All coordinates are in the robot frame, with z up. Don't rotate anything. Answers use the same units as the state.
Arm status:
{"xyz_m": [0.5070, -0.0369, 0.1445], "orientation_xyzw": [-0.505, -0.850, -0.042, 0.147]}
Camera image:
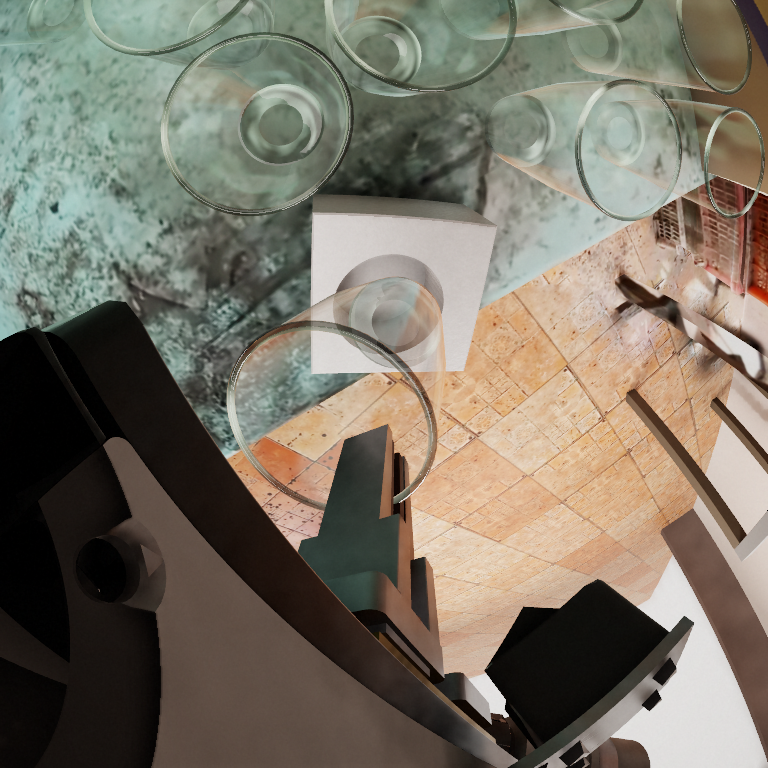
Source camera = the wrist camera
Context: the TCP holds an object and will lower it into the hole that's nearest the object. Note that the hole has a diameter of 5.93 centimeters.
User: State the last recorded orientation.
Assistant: [-0.505, -0.850, -0.042, 0.147]
